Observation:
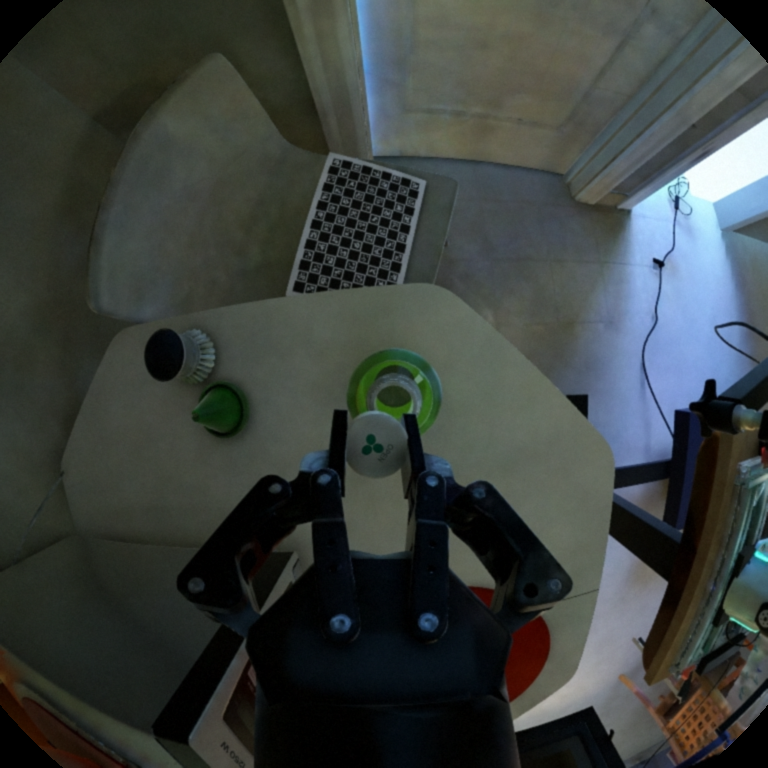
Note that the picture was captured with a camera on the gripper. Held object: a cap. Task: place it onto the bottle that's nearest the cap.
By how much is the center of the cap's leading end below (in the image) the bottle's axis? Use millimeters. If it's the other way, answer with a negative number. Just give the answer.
16
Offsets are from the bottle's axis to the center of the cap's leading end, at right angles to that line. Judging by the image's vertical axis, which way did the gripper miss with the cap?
Down
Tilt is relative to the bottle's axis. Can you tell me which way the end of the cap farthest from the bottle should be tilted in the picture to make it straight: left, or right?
Left
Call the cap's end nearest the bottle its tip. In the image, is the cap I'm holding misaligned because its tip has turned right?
No
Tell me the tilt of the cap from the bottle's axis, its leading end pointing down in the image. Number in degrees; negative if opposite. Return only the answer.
2
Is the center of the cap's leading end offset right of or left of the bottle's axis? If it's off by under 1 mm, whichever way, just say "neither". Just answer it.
left
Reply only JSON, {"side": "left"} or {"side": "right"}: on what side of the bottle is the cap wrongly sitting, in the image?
{"side": "left"}
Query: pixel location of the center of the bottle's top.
(393, 405)
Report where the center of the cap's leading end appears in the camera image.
(374, 440)
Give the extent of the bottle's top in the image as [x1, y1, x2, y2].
[370, 381, 417, 428]
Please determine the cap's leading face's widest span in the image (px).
61
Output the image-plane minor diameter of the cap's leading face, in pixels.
59
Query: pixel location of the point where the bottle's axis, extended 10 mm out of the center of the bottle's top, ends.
(393, 407)
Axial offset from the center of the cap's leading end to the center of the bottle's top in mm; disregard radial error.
Hard to tell when looking along the axis: about 6 to 25 mm. A side view would settle it.
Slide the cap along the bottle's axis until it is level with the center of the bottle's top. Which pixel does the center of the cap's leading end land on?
(375, 436)
